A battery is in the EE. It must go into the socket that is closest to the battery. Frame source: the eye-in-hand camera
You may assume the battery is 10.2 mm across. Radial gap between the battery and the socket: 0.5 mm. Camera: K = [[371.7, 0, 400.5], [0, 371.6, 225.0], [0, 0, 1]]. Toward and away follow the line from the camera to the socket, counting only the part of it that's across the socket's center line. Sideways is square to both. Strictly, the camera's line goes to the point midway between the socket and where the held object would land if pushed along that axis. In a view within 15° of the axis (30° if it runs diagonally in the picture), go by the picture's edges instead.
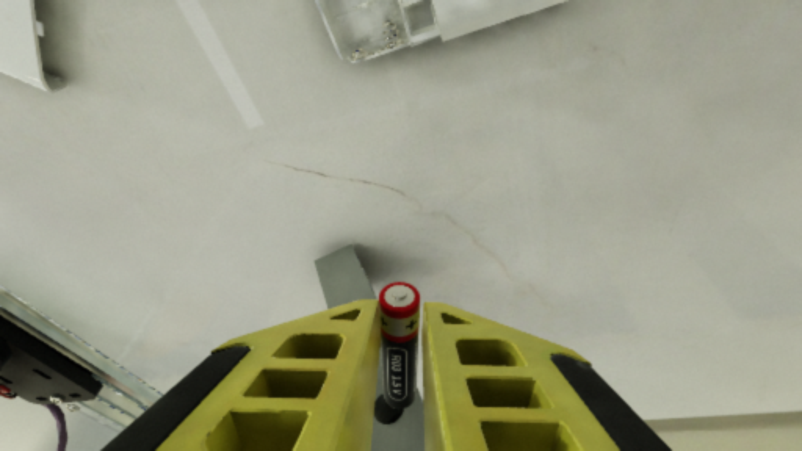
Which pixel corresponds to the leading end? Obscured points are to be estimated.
(399, 394)

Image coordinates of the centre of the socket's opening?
(388, 407)

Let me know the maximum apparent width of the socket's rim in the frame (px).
34 px

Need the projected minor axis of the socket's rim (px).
30 px

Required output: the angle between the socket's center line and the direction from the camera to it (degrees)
28.3 degrees

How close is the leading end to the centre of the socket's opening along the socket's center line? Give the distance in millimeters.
15.8 mm

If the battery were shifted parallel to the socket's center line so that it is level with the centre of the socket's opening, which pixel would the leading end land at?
(411, 415)

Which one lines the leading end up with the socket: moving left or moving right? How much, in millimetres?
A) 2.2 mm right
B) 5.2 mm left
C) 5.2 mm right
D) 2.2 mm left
B

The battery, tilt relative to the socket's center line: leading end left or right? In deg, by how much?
left, 15.0 degrees

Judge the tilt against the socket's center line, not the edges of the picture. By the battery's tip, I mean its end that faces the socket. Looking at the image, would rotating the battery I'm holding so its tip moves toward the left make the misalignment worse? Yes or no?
Yes

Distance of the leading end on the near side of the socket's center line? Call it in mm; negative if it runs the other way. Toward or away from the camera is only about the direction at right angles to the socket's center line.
+7.3

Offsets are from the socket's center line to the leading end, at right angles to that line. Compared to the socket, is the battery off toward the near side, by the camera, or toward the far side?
Toward the near side, 7.3 mm.
